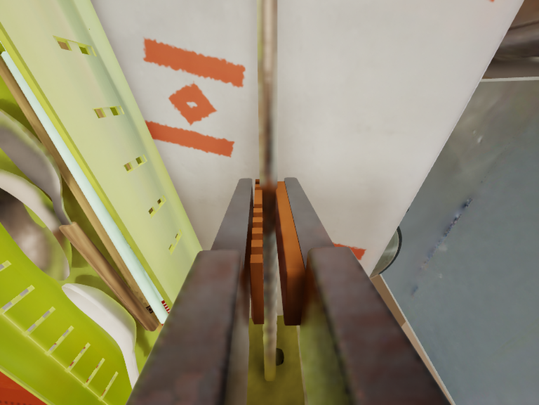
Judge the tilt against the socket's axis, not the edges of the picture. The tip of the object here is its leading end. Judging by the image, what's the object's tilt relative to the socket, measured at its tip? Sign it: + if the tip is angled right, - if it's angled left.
-10°
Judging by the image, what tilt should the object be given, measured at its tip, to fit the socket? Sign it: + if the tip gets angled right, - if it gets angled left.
10°
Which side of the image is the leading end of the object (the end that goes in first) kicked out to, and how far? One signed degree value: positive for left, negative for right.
10°
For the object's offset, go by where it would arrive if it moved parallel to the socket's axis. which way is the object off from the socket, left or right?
left
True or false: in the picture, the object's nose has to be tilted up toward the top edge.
True
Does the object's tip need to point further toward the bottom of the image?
No
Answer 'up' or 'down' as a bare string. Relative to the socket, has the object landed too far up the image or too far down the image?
down
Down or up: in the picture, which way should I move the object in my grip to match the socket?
up
